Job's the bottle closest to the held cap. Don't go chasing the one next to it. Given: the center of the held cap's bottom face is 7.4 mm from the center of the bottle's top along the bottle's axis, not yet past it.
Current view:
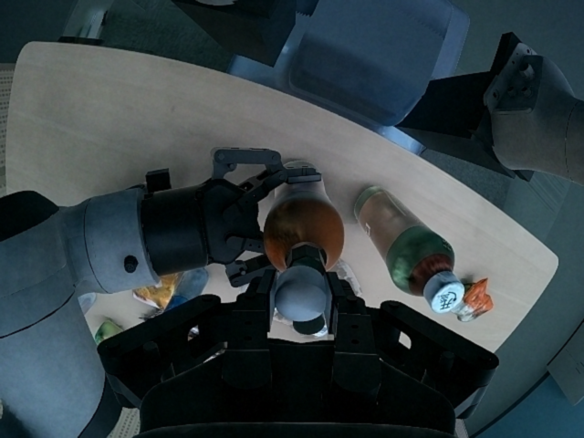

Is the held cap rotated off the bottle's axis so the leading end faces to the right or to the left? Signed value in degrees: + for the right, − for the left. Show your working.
Leading end at [300, 285]
10 mm back along its center line: [300, 295]
If it were straight, that would be at [301, 295]
The difference has a component of 0.7 px to the left
At about 1.75 px/mm, that's 0.7 / 1.75 = 0.4 mm
Its tail end leans asin(0.4 / 10) = 2° that way, so its leading end points to the right
Answer: 2
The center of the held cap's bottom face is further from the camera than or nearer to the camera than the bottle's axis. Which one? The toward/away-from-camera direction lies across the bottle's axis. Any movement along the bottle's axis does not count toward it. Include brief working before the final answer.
Leading end at [300, 285], bottle at [306, 271]
Gap along the axis ≈ 7.4 mm
Pushed straight on, it lands at [300, 278]
Its miss has a component of 6.2 px further from the camera
Scale that way ≈ 1.31 px/mm
Offset = 6.2 / 1.31 = 4.7 mm
Answer: Further
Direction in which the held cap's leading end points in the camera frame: [0.04, -0.38, 0.92]
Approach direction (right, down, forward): [0.00, -0.38, 0.93]
